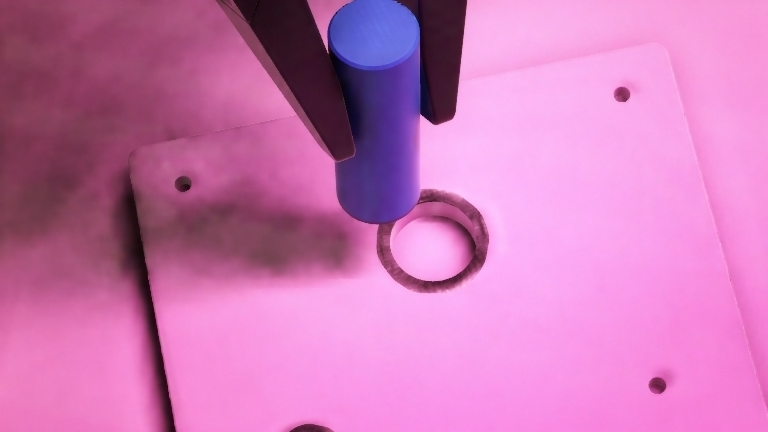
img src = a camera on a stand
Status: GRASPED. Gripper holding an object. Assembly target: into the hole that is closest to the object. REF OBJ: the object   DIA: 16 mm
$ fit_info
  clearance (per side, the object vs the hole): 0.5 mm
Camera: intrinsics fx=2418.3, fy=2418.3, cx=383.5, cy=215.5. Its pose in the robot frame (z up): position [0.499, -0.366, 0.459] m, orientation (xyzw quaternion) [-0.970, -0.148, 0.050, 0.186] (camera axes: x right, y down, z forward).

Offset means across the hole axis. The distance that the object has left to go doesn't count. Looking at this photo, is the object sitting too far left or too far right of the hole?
It's sitting too far left.
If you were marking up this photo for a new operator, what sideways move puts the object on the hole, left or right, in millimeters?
Right, 9.7 mm
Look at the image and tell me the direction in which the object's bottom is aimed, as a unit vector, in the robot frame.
[0.04, -0.19, -0.98]
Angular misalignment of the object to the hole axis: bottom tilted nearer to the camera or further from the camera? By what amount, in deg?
11 degrees nearer
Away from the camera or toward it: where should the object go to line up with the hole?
Toward it
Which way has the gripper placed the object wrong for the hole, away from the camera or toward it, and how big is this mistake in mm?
Away from the camera, 3.2 mm.
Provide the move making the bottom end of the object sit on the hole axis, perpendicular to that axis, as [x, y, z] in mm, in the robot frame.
[10.2, 0.8, 0.0]
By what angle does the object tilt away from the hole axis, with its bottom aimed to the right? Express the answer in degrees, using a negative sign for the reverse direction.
-2
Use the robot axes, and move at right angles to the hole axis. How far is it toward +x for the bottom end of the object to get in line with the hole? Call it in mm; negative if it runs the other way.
+10.2
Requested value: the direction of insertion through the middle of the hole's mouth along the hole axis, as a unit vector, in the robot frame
[0.00, 0.00, -1.00]
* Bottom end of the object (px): (378, 190)
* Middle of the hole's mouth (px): (433, 240)
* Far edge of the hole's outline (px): (429, 200)
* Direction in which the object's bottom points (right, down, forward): [0.02, 0.55, 0.84]
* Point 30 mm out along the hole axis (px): (429, 181)
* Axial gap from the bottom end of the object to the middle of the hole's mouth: 20.2 mm
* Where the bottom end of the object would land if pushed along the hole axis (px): (382, 230)
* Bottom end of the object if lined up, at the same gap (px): (430, 201)
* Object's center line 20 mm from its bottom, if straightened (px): (373, 148)
